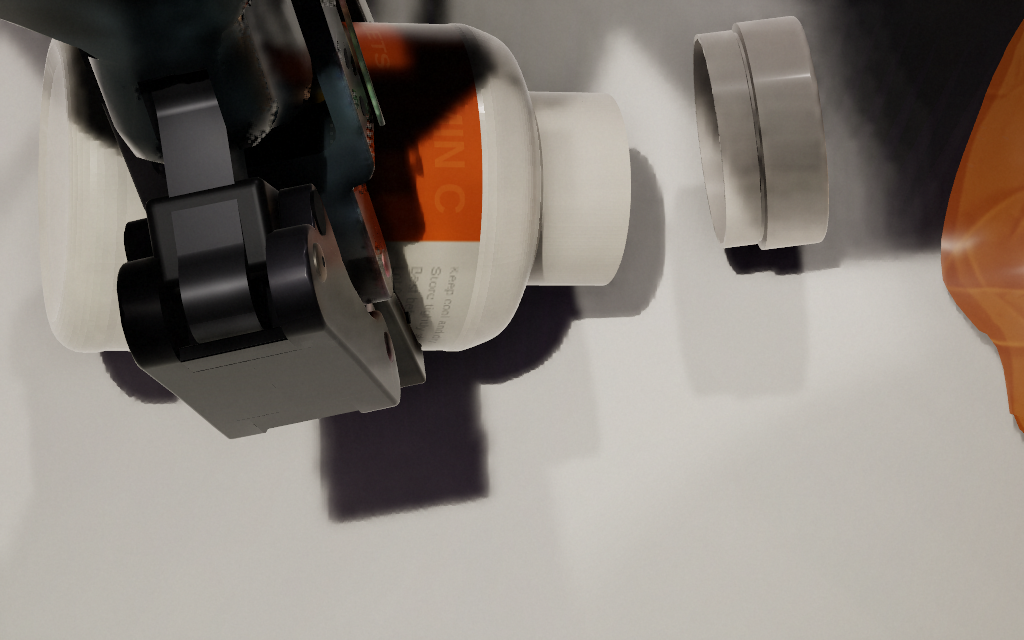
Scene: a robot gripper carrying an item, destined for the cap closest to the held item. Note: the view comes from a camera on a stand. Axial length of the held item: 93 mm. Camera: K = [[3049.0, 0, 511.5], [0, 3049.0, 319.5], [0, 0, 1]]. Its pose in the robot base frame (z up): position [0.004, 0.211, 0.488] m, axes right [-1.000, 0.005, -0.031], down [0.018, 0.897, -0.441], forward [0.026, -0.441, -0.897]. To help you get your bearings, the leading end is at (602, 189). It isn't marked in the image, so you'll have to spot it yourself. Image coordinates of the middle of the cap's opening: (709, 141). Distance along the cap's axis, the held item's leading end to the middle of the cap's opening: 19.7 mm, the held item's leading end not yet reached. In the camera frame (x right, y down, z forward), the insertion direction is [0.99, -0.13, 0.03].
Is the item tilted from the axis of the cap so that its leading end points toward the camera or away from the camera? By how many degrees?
Away, 13°
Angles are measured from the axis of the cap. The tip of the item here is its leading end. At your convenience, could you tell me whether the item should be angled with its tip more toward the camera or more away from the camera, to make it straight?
Toward
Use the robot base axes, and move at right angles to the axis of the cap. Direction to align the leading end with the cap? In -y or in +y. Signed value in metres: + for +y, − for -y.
-0.0086
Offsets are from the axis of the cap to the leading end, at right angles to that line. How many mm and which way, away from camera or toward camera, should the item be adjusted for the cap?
7.3 mm away from the camera.
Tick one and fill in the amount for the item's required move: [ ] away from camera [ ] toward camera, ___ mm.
Away from camera, 7.3 mm
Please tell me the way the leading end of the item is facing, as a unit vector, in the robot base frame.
[-0.96, -0.11, -0.26]
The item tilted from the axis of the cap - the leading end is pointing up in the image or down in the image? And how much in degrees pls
Down, 8°
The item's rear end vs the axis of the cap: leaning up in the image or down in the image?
Up
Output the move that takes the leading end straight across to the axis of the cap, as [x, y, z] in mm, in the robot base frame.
[1.0, -8.6, -3.6]
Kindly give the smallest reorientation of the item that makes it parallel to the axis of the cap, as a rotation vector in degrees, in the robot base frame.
[-2, 15, 0]
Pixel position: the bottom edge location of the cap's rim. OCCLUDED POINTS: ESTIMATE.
(721, 244)
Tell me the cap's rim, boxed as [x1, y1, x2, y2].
[693, 40, 725, 243]
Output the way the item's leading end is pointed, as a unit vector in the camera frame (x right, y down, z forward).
[0.97, 0.00, 0.25]
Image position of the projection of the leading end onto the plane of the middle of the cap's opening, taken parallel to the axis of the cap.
(717, 174)
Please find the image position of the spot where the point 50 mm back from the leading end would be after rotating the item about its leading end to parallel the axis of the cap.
(311, 226)
